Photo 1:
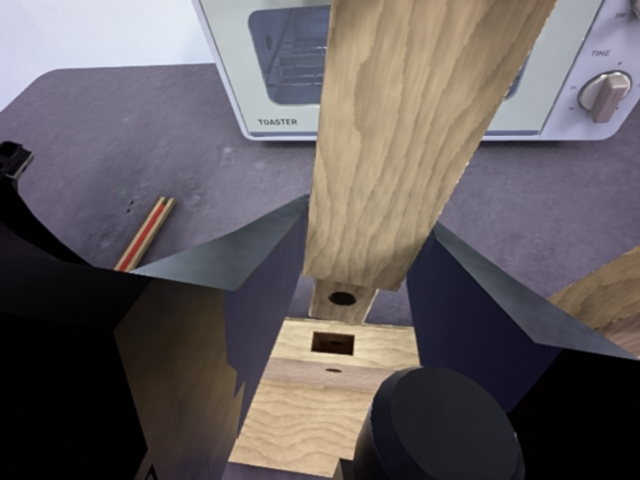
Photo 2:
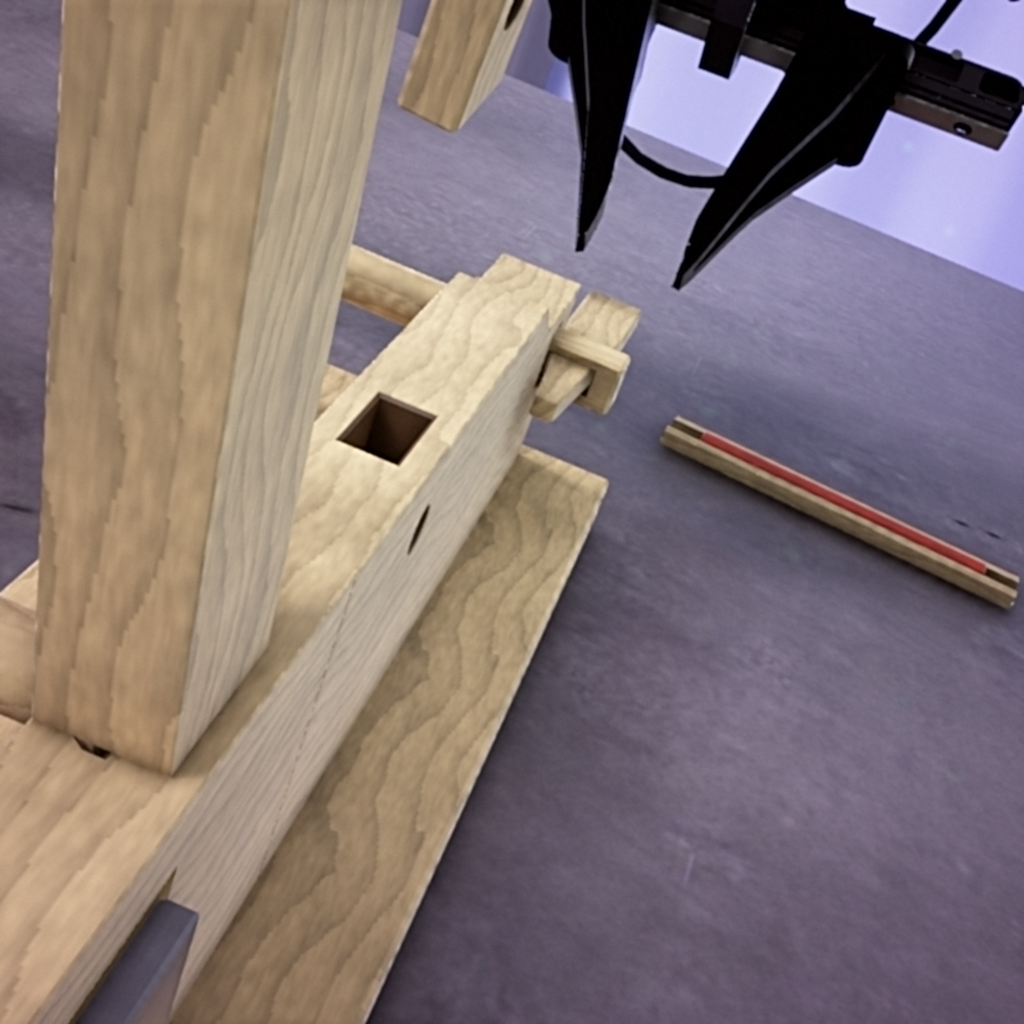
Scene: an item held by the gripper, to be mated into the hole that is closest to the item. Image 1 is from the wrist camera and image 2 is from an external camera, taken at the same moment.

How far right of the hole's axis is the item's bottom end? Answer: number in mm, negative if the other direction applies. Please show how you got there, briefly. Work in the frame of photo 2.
Leading end at [449, 95], hole at [388, 427]
Gap along the axis ≈ 60.9 mm
Pushed straight in, it lands at [346, 432]
Its miss has a component of 39.1 px left
Scale that way ≈ 5.77 px/mm
Offset = 39.1 / 5.77 = 6.8 mm
Answer: -6.8

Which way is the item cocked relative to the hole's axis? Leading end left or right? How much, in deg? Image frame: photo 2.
3 degrees left

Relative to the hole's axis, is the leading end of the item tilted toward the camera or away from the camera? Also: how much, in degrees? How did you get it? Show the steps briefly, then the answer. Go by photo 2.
If it were straight, the item would be seen about 75° from end-on
It's seen about 62° from end-on
Its back end leans 75 - 62 = 13° toward the camera, so its leading end points away from the camera
Answer: 13 degrees away

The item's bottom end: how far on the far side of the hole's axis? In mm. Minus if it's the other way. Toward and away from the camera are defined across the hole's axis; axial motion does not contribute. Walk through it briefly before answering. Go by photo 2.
Photo 2: leading end at [449, 95], hole at [388, 427]
Photo 1: leading end at [336, 310], hole at [332, 343]
Let g be the gap along the axis, d the offset away from photo 2's camera, and s the offset to the right in photo 2
s ≈ -6.8 mm
In photo 2 it looks 51.1 mm out along the axis: 0.89 g + 0.45 d + 0.01 s = 51.1
In photo 1 it looks 5.4 mm across the axis (right is positive): -0.98 d + 0.22 s = 5.4
Solving: g = 61.1 mm, d = -7.0 mm
Answer: -7.0
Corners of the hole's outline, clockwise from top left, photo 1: [313, 331], [354, 334], [352, 355], [311, 351]
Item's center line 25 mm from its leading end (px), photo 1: [346, 278]
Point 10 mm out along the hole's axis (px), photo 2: [404, 377]
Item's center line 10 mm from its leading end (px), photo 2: [469, 38]
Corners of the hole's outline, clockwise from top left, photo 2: [380, 392], [436, 415], [398, 464], [337, 439]
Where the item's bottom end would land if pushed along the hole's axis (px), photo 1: [346, 353]

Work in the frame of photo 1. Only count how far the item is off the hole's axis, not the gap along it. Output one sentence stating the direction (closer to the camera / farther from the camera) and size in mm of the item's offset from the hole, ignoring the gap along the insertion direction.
The item is 7.9 mm closer to the camera.

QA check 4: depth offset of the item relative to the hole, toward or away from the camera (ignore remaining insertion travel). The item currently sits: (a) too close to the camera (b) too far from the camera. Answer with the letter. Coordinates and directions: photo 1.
a
